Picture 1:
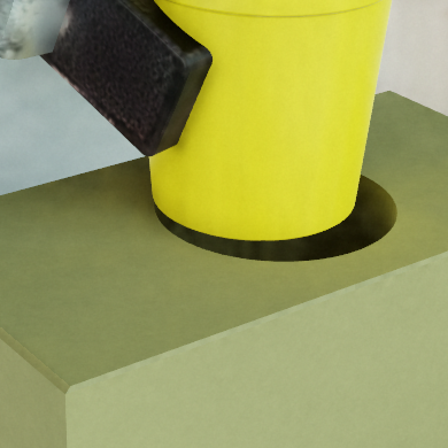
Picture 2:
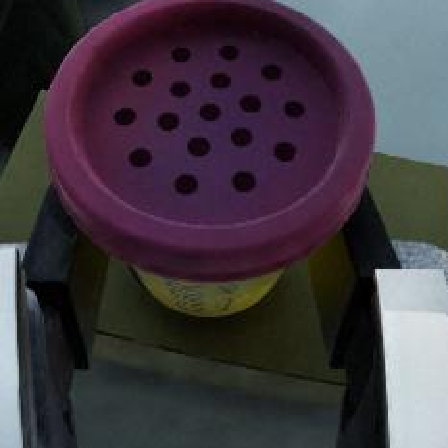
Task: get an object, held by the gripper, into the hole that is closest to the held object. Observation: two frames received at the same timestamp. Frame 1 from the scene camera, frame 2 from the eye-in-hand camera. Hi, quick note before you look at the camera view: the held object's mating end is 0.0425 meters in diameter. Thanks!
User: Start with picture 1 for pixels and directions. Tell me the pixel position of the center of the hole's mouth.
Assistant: [275, 205]

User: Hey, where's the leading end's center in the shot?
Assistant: [253, 195]

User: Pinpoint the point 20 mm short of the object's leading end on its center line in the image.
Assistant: [258, 91]

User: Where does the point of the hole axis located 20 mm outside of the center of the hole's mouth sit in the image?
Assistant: [279, 101]

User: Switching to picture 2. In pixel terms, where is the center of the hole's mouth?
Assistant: [207, 224]

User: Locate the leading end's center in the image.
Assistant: [209, 242]

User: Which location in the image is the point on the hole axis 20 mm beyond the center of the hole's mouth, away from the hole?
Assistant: [208, 185]

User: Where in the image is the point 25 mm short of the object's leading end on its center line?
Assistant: [209, 192]

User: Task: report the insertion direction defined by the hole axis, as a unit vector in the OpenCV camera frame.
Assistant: [0.03, 0.48, 0.88]

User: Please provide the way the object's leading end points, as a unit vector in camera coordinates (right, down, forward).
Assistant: [0.04, 0.49, 0.87]

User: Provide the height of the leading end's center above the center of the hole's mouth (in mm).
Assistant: 1

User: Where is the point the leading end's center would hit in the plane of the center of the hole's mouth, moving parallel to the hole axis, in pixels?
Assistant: [209, 243]

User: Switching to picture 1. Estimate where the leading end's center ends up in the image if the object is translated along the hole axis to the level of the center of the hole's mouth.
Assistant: [253, 197]

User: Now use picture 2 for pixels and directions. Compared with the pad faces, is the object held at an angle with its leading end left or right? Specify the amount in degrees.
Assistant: 1.2° right

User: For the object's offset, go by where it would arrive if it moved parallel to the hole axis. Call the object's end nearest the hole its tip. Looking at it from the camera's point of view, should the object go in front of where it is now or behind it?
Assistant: behind

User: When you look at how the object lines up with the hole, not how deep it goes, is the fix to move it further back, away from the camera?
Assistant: Yes
